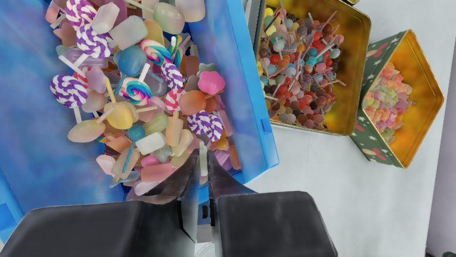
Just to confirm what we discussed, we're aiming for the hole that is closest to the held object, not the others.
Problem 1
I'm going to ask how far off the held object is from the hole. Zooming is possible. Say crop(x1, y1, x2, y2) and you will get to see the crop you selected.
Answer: crop(130, 110, 250, 230)
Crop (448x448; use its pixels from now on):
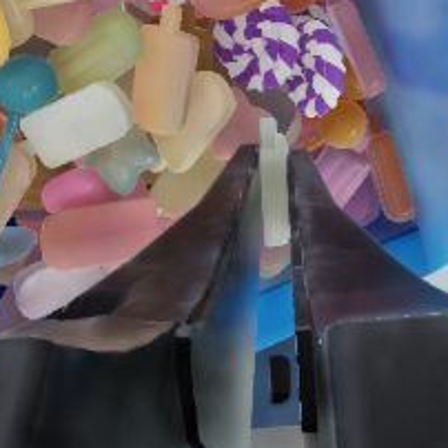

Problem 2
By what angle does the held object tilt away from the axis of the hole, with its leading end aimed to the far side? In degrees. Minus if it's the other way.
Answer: -8
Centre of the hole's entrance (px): (279, 378)
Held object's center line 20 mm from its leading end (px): (274, 167)
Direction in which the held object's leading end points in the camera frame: [-0.02, 0.92, 0.39]
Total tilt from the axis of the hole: 8°
